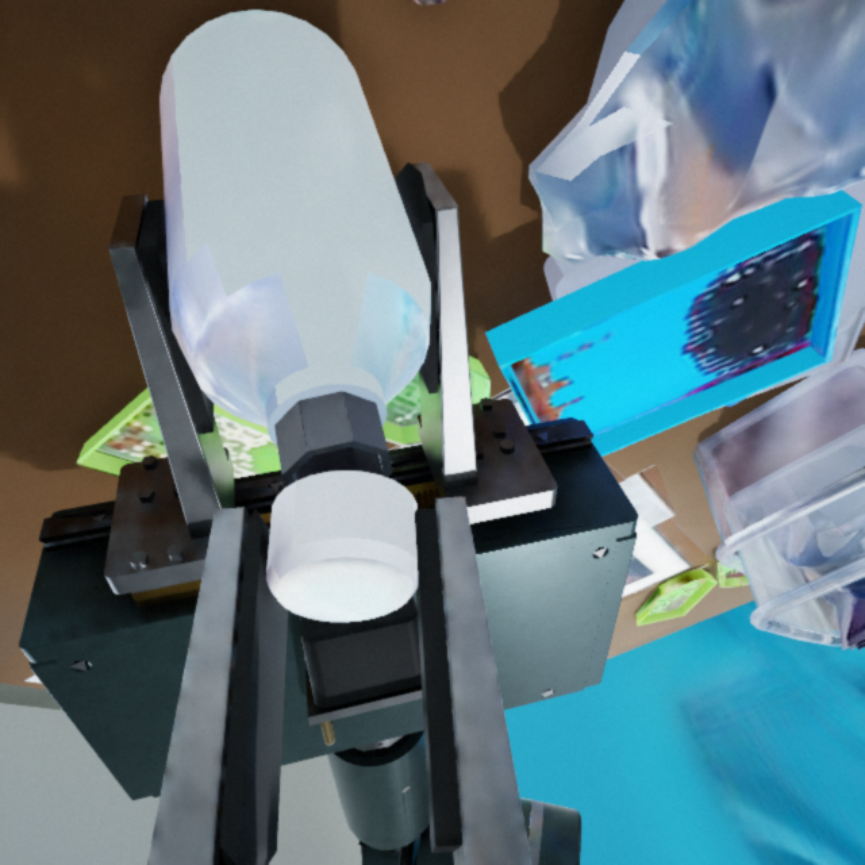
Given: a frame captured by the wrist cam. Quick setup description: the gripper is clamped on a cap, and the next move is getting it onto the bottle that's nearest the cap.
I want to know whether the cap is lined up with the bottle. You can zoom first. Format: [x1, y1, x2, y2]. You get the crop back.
[200, 390, 430, 620]
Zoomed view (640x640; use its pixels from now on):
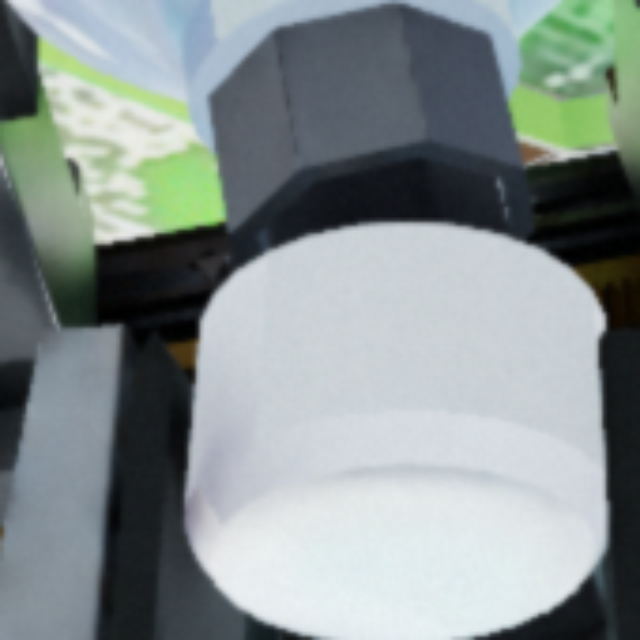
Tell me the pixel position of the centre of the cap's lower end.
(406, 344)
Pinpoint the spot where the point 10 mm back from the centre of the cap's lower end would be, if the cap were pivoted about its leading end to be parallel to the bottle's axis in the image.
(438, 512)
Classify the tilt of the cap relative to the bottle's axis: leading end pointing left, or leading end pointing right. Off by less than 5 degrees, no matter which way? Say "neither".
Right
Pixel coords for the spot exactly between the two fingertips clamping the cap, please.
(413, 425)
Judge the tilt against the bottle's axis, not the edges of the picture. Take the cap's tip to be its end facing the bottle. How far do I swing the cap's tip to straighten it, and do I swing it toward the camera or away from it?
6°, toward the camera
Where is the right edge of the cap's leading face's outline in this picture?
(607, 329)
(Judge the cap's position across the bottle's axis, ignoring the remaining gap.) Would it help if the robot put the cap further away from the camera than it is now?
No
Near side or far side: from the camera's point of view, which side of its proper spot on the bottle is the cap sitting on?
Far side
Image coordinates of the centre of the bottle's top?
(386, 233)
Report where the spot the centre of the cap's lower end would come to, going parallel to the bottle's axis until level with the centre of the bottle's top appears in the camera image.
(390, 264)
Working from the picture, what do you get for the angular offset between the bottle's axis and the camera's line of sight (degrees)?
58 degrees
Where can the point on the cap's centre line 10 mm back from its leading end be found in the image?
(405, 508)
